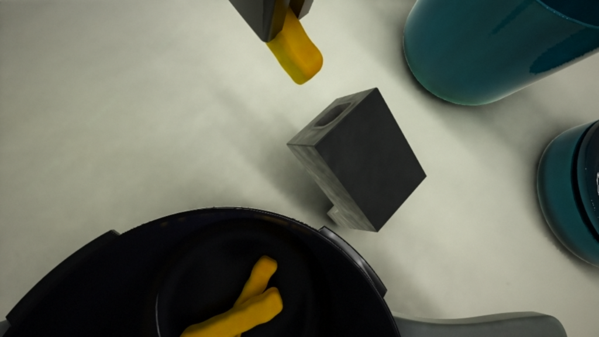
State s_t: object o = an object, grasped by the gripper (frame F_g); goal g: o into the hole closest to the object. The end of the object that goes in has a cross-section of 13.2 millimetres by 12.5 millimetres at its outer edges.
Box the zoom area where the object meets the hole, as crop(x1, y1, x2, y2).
crop(240, 20, 380, 160)
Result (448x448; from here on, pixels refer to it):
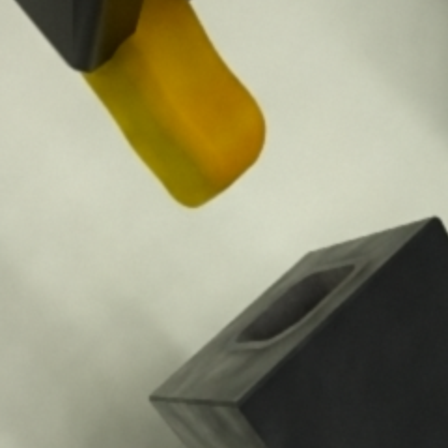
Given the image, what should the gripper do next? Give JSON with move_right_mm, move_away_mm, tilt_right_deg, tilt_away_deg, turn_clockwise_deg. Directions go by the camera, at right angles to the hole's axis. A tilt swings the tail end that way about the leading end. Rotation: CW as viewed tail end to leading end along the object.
{"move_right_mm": -1.5, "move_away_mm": -1.1, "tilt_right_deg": -2, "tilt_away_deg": 2, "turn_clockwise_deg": 8}
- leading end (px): [229, 187]
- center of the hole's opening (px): [292, 304]
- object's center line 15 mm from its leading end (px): [161, 75]
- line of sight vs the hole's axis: 75°
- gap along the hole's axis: 16.9 mm
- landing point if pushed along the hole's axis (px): [301, 296]
